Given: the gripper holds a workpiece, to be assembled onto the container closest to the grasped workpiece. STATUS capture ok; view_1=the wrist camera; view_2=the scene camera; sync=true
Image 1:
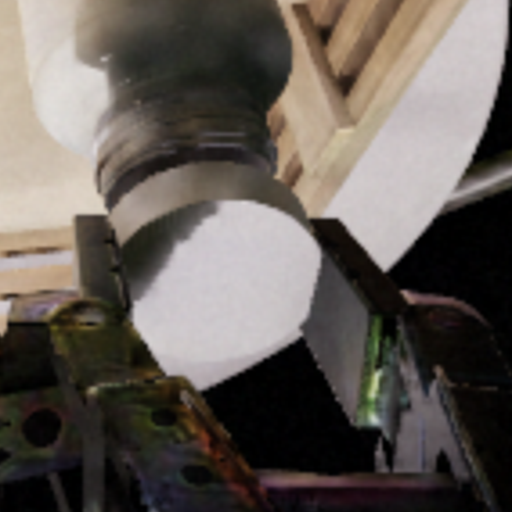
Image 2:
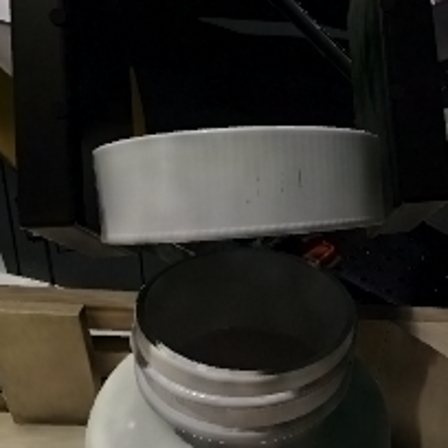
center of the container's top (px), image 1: (189, 189)
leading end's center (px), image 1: (203, 246)
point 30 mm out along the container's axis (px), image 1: (226, 333)
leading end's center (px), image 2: (249, 230)
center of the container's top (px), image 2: (248, 299)
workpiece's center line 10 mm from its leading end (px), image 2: (243, 159)
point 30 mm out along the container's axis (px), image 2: (253, 105)
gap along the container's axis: 12.6 mm
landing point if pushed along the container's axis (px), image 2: (247, 301)
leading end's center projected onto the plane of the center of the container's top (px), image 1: (189, 189)
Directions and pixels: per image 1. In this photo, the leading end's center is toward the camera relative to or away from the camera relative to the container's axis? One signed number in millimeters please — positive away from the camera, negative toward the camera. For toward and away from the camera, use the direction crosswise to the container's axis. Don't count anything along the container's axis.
+0.3
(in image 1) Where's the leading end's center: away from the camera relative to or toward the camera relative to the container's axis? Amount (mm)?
away, 0.3 mm
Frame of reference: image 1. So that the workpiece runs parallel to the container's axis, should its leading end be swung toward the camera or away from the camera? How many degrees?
toward, 26 degrees
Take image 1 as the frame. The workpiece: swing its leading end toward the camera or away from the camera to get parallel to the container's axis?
toward
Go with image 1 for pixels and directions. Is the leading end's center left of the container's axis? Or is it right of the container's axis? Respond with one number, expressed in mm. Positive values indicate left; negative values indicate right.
+0.1
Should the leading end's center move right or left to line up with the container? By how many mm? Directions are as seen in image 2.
0.0 mm
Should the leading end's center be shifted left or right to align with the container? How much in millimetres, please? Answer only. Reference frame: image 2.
0.0 mm
